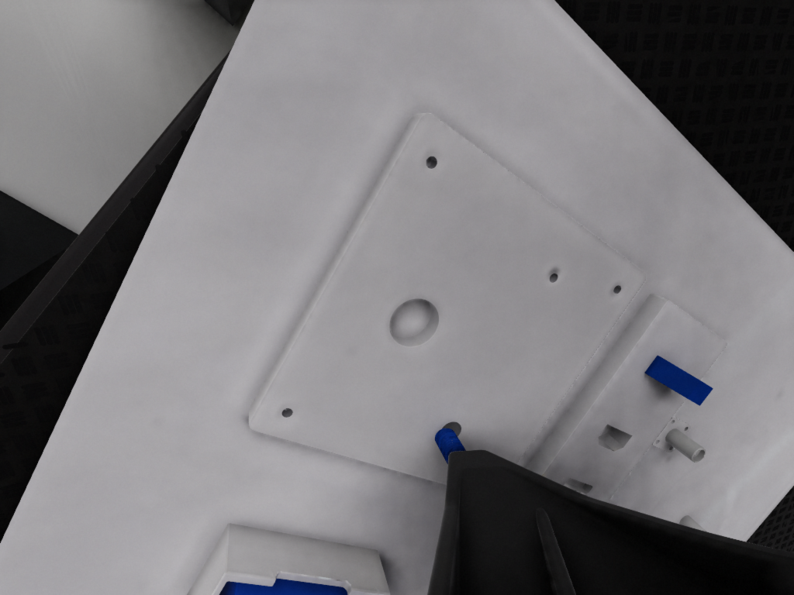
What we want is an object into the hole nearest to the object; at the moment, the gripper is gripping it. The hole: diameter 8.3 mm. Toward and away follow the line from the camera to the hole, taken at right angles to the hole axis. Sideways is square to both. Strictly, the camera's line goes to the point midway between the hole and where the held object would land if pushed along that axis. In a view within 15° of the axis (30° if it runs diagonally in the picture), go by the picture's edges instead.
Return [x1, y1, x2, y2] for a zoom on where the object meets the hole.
[410, 390, 510, 490]
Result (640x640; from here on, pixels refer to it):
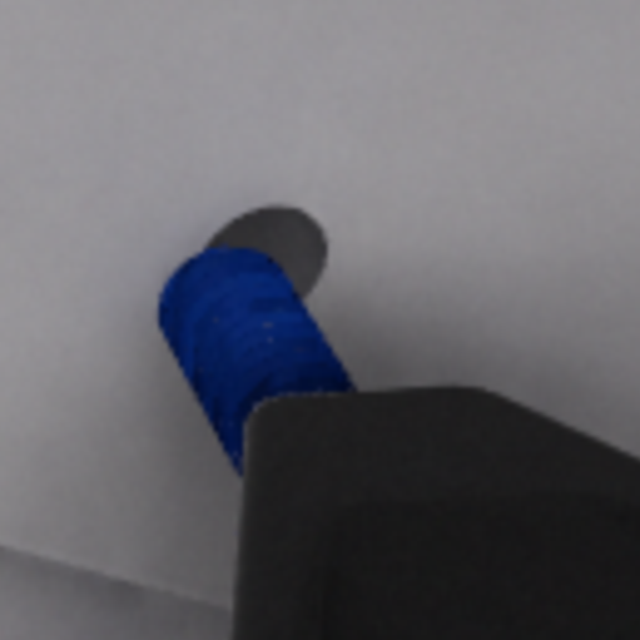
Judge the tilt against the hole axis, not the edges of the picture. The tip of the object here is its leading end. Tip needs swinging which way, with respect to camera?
Toward the camera.
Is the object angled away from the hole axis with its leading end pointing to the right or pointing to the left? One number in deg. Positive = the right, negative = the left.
+1
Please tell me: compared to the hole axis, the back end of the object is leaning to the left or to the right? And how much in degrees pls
Left, 1 deg
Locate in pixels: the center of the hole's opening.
(261, 269)
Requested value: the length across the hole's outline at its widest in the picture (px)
142 px
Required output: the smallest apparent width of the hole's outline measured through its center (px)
105 px
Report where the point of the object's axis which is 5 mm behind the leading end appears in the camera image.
(251, 350)
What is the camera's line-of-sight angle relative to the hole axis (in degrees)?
45 deg
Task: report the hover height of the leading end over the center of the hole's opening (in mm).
1.6 mm
